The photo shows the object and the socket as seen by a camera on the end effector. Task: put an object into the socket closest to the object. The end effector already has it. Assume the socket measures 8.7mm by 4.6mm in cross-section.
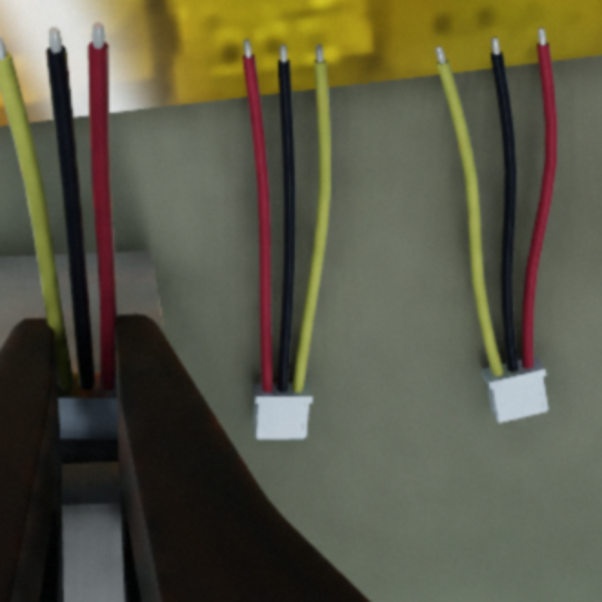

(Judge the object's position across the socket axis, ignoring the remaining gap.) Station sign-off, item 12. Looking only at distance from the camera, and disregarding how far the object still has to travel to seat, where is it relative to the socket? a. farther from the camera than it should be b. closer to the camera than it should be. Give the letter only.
b
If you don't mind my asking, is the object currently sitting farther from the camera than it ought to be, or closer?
closer
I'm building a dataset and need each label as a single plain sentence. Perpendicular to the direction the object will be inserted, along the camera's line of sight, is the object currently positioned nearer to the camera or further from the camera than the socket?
It is positioned nearer to the camera.
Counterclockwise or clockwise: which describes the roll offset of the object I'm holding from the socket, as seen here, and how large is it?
Clockwise, 3.5°.
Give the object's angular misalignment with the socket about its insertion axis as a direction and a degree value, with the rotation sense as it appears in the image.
clockwise 3.5 deg
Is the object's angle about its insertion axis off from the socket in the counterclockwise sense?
No.
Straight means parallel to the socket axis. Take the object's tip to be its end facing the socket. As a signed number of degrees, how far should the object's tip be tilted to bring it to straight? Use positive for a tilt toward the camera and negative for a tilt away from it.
+21.7°
